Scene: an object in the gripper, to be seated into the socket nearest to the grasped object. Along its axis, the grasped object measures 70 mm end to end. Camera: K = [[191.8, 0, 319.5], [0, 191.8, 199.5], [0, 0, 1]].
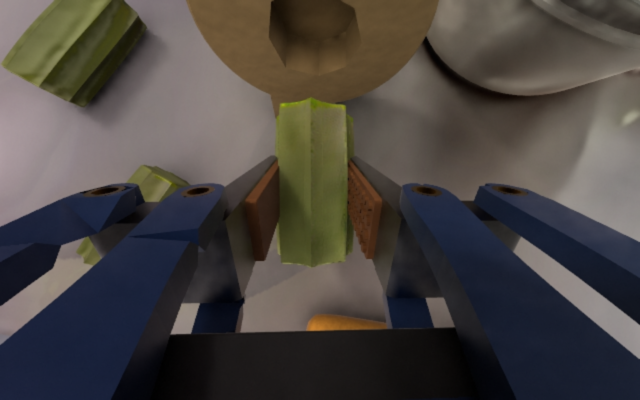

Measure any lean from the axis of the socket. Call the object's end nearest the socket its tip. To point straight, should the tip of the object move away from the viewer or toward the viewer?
away

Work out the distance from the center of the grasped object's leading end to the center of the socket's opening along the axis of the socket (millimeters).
29 mm

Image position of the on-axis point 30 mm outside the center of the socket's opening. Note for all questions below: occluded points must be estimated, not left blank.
[312, 104]

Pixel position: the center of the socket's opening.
[313, 41]

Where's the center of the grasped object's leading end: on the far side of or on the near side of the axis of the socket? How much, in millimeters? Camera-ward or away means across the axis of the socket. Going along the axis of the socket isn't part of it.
Far side, 12 mm

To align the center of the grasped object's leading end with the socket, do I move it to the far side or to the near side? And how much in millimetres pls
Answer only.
Near side, 12 mm

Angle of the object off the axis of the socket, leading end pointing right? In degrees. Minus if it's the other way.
-1.2

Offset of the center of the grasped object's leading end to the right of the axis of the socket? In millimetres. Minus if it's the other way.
0

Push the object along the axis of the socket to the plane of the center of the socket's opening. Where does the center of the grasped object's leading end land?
[314, 62]

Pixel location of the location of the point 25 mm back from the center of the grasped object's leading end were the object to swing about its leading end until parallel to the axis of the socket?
[312, 164]

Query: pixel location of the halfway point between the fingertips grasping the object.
[313, 177]

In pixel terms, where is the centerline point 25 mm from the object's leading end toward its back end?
[313, 165]

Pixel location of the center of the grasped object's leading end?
[313, 115]

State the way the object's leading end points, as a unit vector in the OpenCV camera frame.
[0.00, -1.00, -0.02]

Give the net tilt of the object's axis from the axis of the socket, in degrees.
6.4°
